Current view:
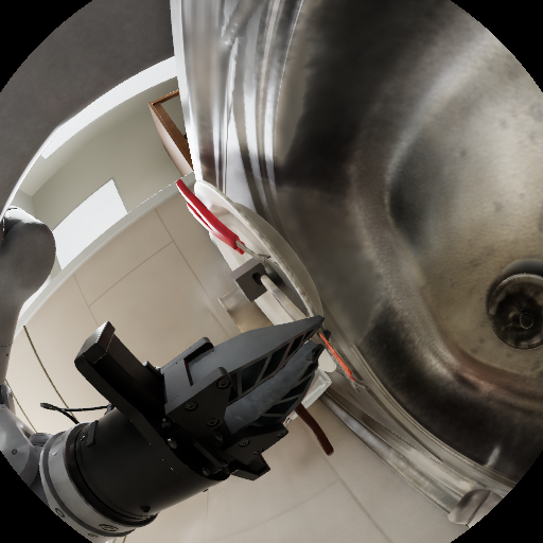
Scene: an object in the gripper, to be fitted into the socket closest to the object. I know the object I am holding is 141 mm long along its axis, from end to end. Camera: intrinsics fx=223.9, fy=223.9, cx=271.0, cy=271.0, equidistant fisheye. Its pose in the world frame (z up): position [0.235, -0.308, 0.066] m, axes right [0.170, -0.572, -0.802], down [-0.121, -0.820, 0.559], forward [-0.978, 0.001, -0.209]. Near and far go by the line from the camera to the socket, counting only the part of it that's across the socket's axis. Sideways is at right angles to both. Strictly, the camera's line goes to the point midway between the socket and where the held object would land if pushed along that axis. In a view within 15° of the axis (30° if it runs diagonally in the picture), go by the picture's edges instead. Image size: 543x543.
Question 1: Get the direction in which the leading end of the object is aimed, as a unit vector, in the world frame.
[-0.91, 0.40, -0.11]
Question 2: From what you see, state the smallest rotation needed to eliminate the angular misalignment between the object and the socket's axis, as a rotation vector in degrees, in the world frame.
[2, 6, 5]
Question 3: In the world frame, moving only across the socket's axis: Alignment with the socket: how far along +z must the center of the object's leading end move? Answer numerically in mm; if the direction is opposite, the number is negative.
+1.8
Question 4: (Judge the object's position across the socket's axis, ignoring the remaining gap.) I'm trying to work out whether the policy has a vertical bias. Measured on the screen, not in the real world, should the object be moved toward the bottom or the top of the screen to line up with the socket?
Bottom
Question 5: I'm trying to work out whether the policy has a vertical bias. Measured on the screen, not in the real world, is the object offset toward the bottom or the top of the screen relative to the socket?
Top
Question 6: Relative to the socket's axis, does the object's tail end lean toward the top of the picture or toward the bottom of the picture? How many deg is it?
8.1° down
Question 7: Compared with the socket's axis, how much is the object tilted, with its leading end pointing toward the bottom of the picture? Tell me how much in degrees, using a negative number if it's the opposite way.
-8.1
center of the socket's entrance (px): (258, 279)
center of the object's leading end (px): (265, 280)
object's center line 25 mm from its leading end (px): (273, 290)
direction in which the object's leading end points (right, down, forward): [-0.29, -0.28, 0.91]
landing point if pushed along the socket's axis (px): (259, 277)
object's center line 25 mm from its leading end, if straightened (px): (275, 286)
